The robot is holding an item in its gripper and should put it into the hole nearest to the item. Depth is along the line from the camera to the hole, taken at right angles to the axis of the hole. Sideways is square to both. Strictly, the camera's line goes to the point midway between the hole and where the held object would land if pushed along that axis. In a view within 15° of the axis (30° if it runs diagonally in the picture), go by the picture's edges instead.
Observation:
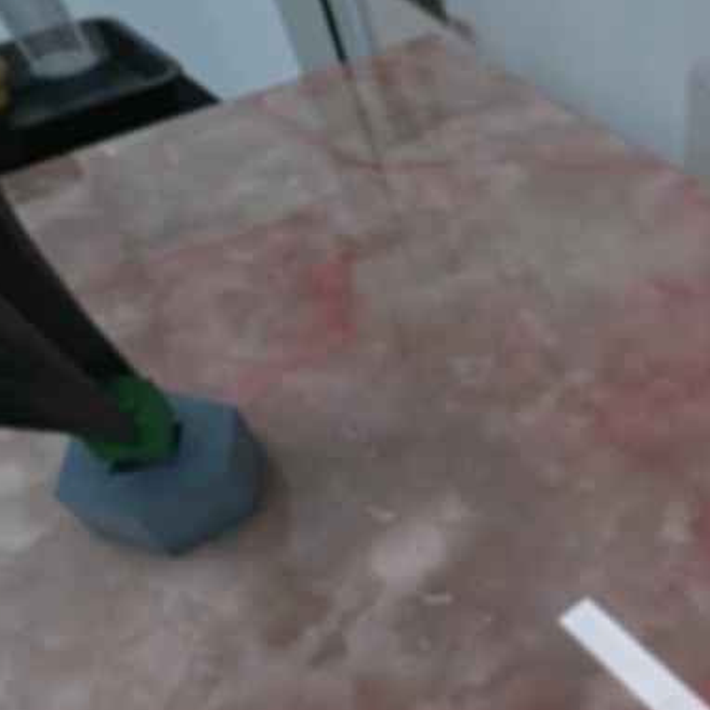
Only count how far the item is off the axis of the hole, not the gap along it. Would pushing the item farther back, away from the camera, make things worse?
No

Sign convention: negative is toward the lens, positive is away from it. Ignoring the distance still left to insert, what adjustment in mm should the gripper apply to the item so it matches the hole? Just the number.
3.5

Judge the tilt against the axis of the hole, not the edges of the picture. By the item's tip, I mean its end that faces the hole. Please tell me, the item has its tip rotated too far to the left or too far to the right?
Too far to the left.

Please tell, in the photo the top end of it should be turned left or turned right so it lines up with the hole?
left

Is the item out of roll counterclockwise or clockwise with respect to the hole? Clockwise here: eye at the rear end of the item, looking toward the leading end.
Counterclockwise

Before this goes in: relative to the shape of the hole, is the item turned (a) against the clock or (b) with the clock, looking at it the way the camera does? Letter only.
a

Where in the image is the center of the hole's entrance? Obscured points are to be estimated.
(147, 447)

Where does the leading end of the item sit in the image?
(138, 435)

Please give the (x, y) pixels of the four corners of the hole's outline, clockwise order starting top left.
(118, 430), (184, 421), (176, 465), (108, 475)

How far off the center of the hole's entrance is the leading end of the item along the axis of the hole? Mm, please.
9.7 mm

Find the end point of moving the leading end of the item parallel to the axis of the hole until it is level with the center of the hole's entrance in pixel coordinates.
(151, 450)
